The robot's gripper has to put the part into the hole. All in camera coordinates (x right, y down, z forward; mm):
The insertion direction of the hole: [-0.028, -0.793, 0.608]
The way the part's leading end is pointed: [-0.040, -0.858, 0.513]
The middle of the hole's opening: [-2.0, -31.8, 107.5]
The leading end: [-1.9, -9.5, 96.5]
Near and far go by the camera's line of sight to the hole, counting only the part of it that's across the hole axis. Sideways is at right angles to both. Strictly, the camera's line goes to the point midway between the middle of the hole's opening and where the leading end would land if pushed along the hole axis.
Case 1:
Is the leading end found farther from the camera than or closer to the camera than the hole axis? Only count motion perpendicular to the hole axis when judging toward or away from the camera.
farther
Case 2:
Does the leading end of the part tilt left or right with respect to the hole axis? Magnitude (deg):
1 deg left
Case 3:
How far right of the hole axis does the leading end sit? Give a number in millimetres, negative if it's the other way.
-1
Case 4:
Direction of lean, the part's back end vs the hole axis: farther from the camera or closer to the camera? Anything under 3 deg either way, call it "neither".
farther
